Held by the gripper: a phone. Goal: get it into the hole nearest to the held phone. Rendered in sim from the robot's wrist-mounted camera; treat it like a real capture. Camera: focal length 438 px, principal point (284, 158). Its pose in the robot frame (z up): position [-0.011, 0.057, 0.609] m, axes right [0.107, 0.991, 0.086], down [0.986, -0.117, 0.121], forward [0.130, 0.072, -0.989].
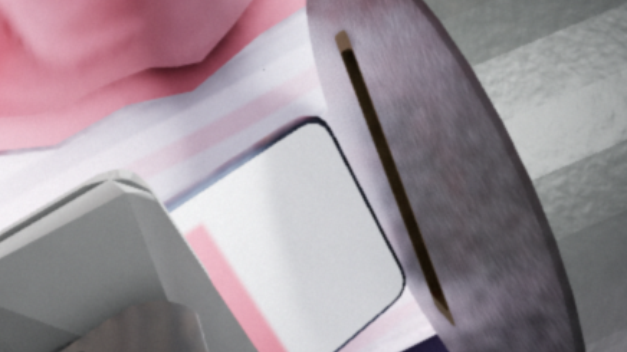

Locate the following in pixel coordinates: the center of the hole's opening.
(395, 182)

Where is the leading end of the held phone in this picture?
(364, 201)

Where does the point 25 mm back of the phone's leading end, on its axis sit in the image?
(307, 244)

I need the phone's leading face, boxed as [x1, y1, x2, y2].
[317, 115, 408, 277]

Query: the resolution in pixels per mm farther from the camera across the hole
0.9

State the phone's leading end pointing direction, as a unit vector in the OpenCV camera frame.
[0.80, -0.54, 0.27]

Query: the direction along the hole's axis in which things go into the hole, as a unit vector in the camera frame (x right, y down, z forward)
[0.92, -0.38, 0.03]

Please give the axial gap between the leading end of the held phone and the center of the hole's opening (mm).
5

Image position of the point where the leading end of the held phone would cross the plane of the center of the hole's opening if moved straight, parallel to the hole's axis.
(379, 195)

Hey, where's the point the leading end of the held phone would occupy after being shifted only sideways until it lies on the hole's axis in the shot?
(377, 190)

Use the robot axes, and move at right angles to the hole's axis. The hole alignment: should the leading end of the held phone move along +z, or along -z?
+z

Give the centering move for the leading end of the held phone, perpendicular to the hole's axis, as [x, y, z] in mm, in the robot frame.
[-9.3, -2.7, 26.1]

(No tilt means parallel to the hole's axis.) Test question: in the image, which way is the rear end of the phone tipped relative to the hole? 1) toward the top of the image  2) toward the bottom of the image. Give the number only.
2

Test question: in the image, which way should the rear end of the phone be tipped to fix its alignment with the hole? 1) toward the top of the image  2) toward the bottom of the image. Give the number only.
1

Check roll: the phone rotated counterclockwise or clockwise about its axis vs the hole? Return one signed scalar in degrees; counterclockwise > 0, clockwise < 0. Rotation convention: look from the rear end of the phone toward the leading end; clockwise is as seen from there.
-7

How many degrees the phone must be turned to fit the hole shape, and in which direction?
7° counterclockwise

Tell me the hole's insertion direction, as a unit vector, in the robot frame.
[-0.28, 0.96, 0.00]

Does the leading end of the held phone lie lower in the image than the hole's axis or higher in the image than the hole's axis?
Lower

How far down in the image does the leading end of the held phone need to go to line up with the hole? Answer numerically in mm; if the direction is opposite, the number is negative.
-2

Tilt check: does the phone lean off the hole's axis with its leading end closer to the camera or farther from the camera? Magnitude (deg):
12 degrees farther

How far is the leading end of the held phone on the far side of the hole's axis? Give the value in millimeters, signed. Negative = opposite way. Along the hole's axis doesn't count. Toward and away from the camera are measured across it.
28

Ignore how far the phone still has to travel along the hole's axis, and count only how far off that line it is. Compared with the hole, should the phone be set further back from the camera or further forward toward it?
Further forward
